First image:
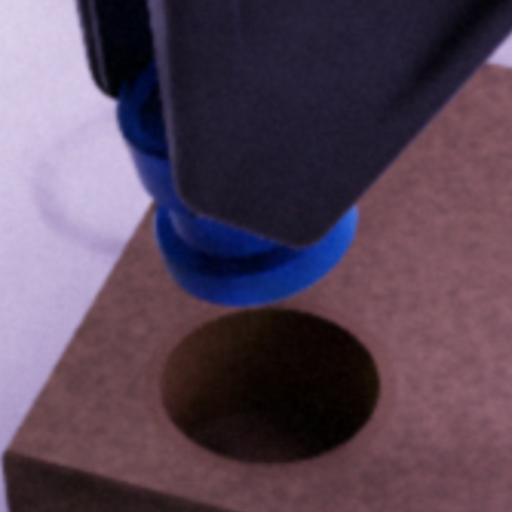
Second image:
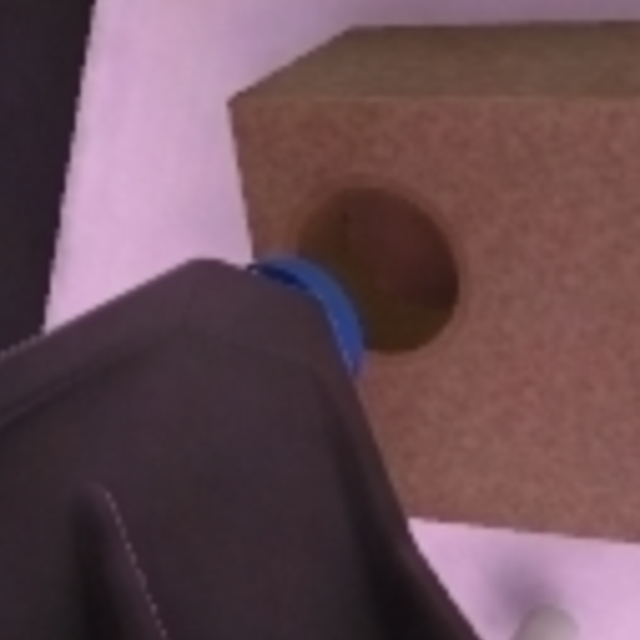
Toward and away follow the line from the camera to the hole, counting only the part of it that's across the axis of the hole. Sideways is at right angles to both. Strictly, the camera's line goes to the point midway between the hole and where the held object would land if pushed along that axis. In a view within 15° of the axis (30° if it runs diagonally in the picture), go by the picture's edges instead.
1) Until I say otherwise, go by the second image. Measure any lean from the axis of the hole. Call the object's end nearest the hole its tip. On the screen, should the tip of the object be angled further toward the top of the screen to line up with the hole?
Yes
